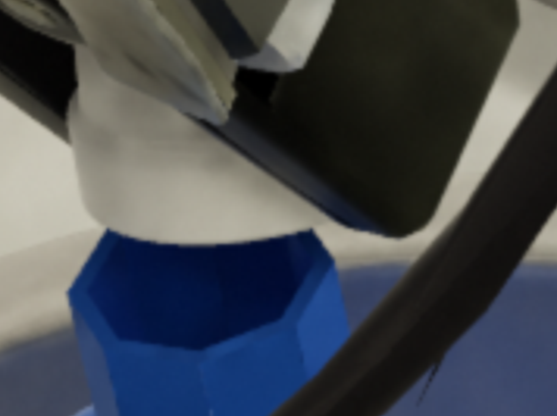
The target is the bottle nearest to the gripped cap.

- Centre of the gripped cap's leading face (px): (248, 176)
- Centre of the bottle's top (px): (200, 276)
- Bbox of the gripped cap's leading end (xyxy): [81, 108, 415, 247]
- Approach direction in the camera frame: [0.13, 0.73, 0.67]
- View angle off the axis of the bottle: 51.3°
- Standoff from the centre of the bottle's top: 3.9 mm
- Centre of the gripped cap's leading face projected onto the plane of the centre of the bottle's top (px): (257, 216)

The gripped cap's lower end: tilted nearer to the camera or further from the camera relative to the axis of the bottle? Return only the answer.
Nearer

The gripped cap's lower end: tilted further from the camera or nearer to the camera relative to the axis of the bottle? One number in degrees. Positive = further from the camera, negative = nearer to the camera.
-15.4

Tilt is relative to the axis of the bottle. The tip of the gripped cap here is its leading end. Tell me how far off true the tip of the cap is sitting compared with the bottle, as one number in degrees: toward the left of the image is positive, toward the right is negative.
3.7°

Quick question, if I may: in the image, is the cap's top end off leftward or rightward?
It is off 3.7° rightward.

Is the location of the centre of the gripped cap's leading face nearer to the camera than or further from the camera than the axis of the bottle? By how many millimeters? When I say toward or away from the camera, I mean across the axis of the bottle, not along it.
Further, 5.5 mm

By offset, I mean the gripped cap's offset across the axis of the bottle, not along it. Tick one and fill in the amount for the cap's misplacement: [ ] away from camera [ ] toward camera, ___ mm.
Away from camera, 5.5 mm
